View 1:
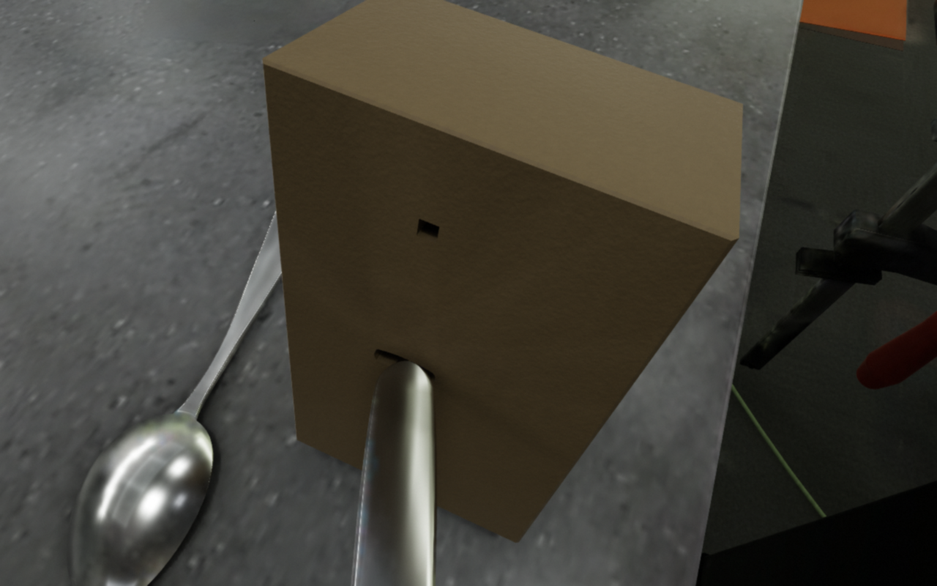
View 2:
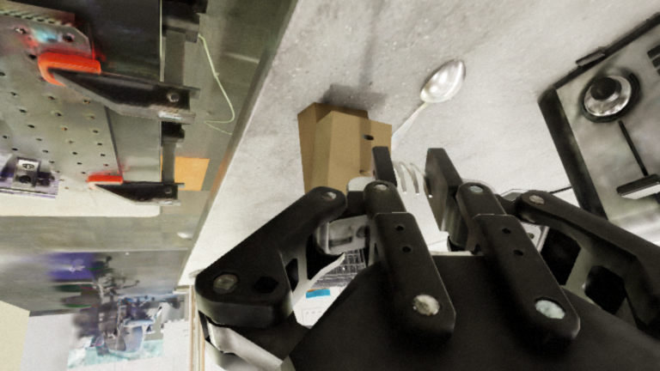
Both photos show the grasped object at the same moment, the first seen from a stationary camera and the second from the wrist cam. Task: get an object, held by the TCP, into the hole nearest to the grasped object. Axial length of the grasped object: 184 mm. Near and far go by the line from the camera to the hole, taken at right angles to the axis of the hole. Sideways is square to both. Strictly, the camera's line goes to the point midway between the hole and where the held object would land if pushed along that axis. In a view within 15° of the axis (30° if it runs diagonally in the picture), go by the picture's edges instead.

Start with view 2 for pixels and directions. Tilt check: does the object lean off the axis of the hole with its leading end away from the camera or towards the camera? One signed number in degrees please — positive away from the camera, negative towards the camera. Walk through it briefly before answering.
Leading end at (365, 175)
50 mm back along its center line: (372, 172)
If it were straight, that would be at (396, 164)
The difference has a component of 21.6 px towards the camera
At about 1.05 px/mm, that's 21.6 / 1.05 = 20.6 mm
Its back end leans asin(20.6 / 50) = 24° that way, so its leading end points away from the camera
So: 24
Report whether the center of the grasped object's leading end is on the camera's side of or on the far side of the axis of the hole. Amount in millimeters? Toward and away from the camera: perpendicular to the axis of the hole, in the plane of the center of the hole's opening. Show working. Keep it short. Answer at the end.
View 2: leading end at (365, 175), hole at (365, 173)
View 1: leading end at (406, 364), hole at (404, 365)
Let g be the gap along the axis, d the offset away from view 2's camera, and s the offset downward in view 2
s ≈ 1.8 mm
In view 2 it looks -0.8 mm out along the axis: 0.52 g + 0.86 d = -0.8
In view 1 it looks -0.4 mm out along the axis: 0.84 g + 0.33 d - 0.44 s = -0.4
Solving: g = 1.1 mm, d = -1.6 mm
So: Camera's side, 1.6 mm
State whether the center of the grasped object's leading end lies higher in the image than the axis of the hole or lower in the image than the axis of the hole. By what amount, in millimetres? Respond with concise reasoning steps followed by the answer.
Leading end at (365, 175), hole at (365, 173)
Gap along the axis ≈ 1.1 mm
Pushed straight in, it lands at (364, 175)
Its miss has a component of 1.9 px down in the image
Scale that way ≈ 1.07 px/mm
Offset = 1.9 / 1.07 = 1.8 mm
So: Lower, 1.8 mm
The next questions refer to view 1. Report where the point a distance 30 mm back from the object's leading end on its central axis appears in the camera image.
(398, 510)
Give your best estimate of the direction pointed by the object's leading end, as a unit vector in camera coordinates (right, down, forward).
[-0.05, -0.60, 0.80]
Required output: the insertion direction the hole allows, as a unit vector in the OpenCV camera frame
[0.35, -0.64, 0.68]
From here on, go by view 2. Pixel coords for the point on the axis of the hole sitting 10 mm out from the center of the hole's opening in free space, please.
(371, 171)
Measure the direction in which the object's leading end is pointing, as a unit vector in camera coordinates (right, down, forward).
[-0.02, 0.01, 1.00]
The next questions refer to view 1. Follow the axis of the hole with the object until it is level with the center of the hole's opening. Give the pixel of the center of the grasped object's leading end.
(409, 360)
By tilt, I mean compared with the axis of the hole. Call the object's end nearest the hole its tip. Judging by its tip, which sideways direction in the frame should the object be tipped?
Right
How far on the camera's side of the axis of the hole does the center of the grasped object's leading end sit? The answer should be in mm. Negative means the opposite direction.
2.4
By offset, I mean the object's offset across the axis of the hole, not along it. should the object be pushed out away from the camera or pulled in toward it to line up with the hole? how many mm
pushed out away from the camera, 2.4 mm
